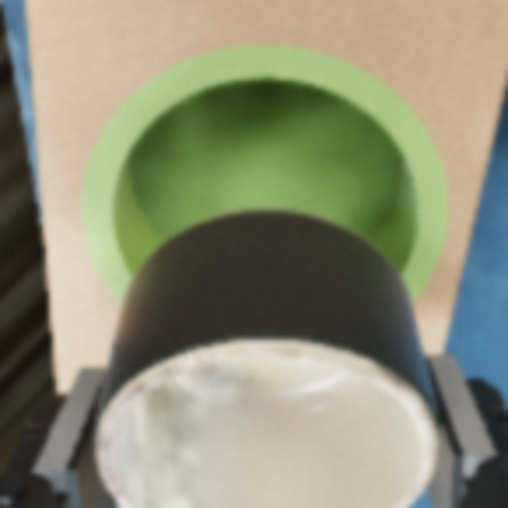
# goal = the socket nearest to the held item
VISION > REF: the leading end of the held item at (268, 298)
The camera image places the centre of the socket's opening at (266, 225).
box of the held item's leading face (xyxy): [146, 202, 387, 377]
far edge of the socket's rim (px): (267, 346)
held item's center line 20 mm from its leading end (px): (268, 371)
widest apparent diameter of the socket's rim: 305 px
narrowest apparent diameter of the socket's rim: 266 px
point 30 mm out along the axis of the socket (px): (267, 311)
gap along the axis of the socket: 6.9 mm
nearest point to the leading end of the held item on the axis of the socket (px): (266, 243)
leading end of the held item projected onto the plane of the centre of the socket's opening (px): (268, 279)

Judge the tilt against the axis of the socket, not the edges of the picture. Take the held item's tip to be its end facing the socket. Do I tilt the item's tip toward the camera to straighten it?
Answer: No.

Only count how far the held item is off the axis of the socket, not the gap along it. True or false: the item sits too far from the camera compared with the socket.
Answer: True

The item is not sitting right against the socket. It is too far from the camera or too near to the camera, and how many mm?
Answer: Too far from the camera, by 13.0 mm.
